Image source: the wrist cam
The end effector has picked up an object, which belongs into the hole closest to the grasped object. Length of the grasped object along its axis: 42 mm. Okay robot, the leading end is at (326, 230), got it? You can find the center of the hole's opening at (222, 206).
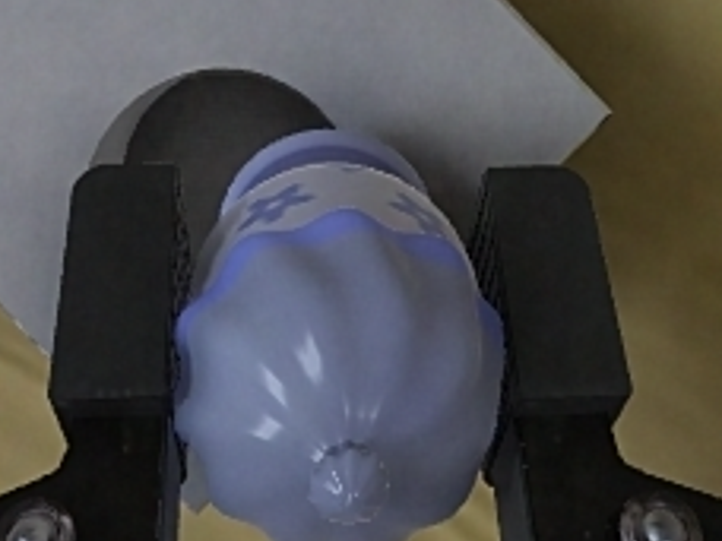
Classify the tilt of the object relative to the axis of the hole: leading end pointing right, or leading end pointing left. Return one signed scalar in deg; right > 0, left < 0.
-1
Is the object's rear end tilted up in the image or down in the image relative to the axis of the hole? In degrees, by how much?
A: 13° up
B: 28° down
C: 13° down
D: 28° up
C
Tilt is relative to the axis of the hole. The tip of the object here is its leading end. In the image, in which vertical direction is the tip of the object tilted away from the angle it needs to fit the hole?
Up
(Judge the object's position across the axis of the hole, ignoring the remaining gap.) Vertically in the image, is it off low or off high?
Low
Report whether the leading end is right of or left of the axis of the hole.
Right
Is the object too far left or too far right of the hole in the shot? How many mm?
Right, 10.0 mm
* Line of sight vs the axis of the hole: 8°
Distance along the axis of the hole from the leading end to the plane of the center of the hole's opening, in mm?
Can't tell exactly from nearly end-on: probably 2 to 14 mm. A side view would help.
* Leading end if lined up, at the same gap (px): (218, 212)
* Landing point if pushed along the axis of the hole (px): (325, 223)
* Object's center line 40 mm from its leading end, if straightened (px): (339, 332)
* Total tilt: 13°
